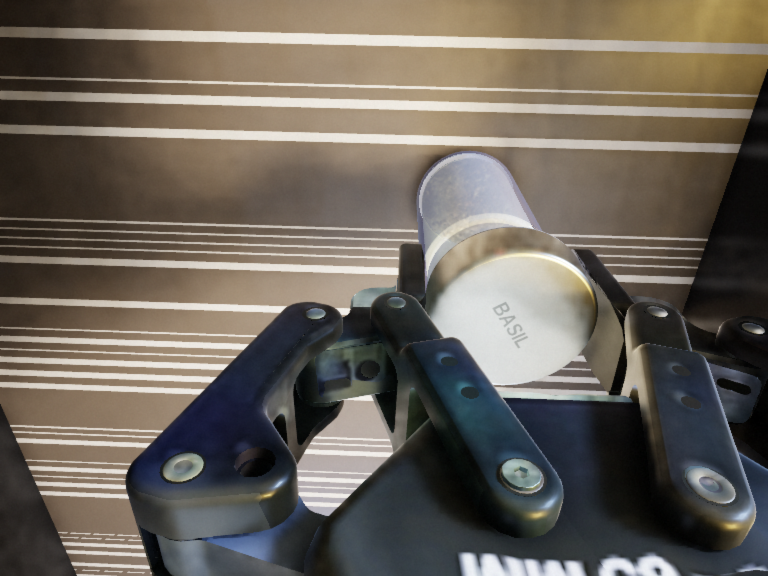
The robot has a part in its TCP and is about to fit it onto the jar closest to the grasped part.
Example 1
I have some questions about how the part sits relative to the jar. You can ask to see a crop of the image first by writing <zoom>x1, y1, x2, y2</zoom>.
<zoom>340, 160, 630, 450</zoom>
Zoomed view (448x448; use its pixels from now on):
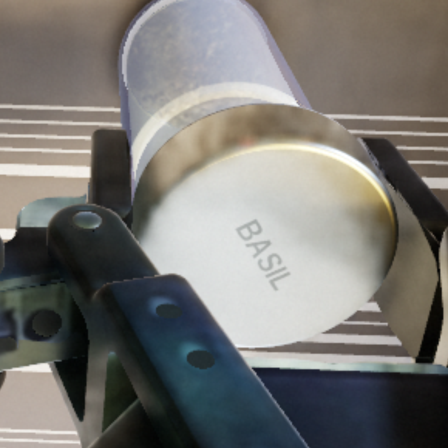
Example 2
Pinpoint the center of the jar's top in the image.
(228, 183)
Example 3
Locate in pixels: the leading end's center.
(252, 209)
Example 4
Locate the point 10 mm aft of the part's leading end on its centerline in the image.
(262, 242)
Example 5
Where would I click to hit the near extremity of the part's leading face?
(222, 107)
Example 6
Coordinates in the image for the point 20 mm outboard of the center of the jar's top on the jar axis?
(242, 234)
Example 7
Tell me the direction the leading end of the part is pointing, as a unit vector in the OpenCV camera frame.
[0.02, -0.55, 0.83]
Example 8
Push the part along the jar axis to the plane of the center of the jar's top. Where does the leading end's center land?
(236, 157)
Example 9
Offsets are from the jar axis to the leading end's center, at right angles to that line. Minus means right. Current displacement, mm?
-3.0 mm
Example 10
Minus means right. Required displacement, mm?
3.0 mm
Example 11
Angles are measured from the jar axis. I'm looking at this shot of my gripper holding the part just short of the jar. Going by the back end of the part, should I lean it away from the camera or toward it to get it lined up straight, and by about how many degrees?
Toward the camera, 4°
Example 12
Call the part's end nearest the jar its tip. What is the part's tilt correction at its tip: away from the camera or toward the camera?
The tip needs 4° away from the camera.
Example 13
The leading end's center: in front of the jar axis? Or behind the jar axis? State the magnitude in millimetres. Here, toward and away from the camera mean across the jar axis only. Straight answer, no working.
5.5 mm in front
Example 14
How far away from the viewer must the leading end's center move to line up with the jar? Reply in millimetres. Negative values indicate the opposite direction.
5.5
